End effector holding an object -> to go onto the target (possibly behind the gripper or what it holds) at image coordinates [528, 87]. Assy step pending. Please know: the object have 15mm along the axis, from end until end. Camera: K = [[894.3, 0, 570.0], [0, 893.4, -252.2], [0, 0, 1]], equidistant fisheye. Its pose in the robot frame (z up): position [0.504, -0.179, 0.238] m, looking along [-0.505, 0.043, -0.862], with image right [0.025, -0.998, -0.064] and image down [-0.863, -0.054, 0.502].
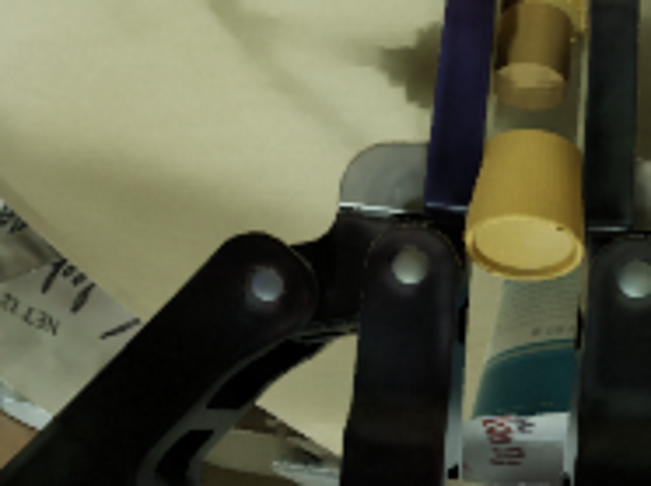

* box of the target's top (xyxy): [490, 63, 567, 109]
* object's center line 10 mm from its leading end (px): [526, 219]
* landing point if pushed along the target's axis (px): [539, 89]
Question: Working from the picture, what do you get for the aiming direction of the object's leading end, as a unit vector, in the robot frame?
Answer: [-0.12, 0.03, -0.99]
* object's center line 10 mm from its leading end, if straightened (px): [523, 223]
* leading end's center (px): [530, 163]
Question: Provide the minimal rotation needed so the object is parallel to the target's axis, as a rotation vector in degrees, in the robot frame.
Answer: [-2, -7, 0]
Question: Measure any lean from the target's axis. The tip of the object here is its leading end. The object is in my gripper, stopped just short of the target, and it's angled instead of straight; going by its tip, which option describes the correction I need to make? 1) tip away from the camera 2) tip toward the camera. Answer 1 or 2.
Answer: 2
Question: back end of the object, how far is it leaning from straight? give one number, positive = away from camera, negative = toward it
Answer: -7°
